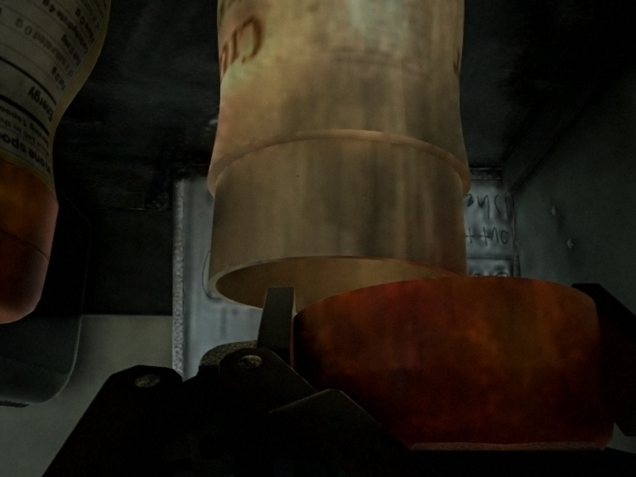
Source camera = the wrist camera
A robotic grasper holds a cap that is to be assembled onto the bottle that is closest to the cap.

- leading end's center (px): (436, 323)
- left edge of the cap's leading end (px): (291, 328)
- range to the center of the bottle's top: 16.3 cm
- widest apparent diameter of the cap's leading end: 305 px
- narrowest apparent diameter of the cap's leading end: 76 px
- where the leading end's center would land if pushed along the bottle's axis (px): (435, 289)
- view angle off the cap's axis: 76°
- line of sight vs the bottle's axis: 77°
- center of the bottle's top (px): (336, 292)
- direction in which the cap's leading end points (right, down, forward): [-0.01, -0.92, 0.39]
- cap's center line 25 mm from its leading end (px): (445, 424)
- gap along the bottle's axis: 8.9 mm
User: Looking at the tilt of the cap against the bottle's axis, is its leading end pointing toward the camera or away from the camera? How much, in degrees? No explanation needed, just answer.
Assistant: away, 4°
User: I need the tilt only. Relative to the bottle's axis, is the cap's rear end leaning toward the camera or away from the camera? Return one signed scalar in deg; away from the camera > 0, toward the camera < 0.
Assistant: -4
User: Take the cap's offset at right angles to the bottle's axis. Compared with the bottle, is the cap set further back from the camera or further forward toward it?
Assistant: Further forward
